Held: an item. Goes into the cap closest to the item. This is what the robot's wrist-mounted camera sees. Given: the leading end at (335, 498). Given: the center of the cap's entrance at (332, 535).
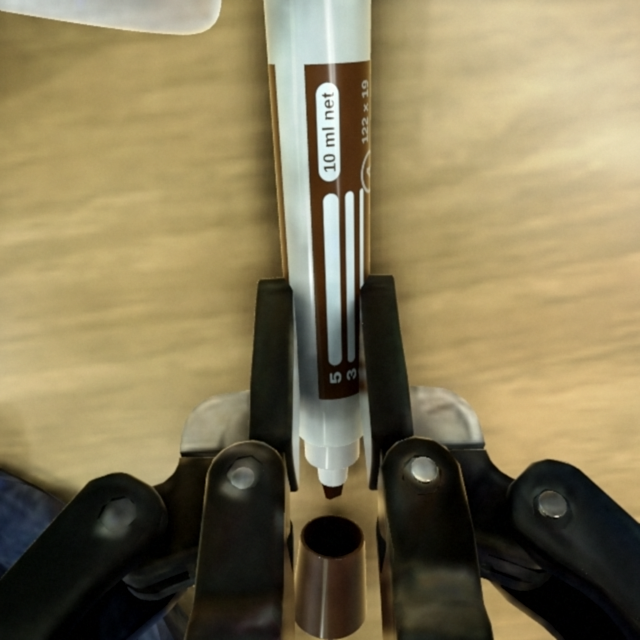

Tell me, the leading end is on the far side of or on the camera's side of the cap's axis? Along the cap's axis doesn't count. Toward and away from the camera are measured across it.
far side
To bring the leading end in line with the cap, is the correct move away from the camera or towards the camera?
towards
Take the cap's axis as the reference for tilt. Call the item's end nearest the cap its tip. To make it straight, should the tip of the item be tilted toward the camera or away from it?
The tip should be tilted 2° toward the camera.
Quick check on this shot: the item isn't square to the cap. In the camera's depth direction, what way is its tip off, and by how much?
Away from the camera, 2°
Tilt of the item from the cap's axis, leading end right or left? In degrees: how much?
right, 4°
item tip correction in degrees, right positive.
-4
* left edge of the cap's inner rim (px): (303, 533)
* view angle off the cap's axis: 49°
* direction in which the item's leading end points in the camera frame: [0.03, 0.91, 0.41]
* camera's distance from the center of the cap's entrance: 16.1 cm
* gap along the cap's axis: 0.008 m
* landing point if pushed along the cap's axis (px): (333, 524)
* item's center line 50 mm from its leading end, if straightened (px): (344, 303)
